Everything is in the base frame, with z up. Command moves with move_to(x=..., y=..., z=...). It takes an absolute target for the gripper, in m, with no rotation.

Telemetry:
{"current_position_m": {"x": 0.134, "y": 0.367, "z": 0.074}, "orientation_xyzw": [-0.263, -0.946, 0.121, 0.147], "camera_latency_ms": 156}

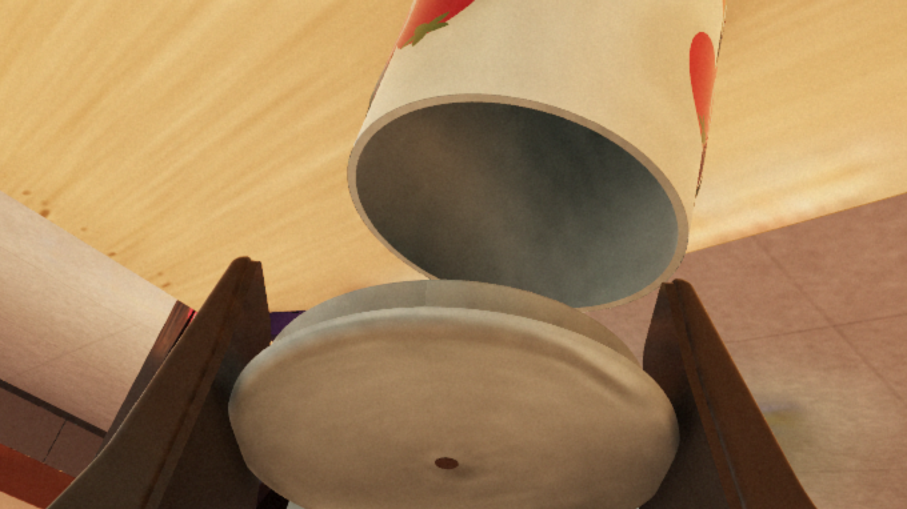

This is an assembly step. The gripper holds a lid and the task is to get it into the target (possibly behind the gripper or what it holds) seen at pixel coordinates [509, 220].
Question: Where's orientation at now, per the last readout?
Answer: [-0.263, -0.946, 0.121, 0.147]
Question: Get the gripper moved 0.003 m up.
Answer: move_to(x=0.134, y=0.367, z=0.077)
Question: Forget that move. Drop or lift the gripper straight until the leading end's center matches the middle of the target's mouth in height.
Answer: move_to(x=0.134, y=0.367, z=0.046)
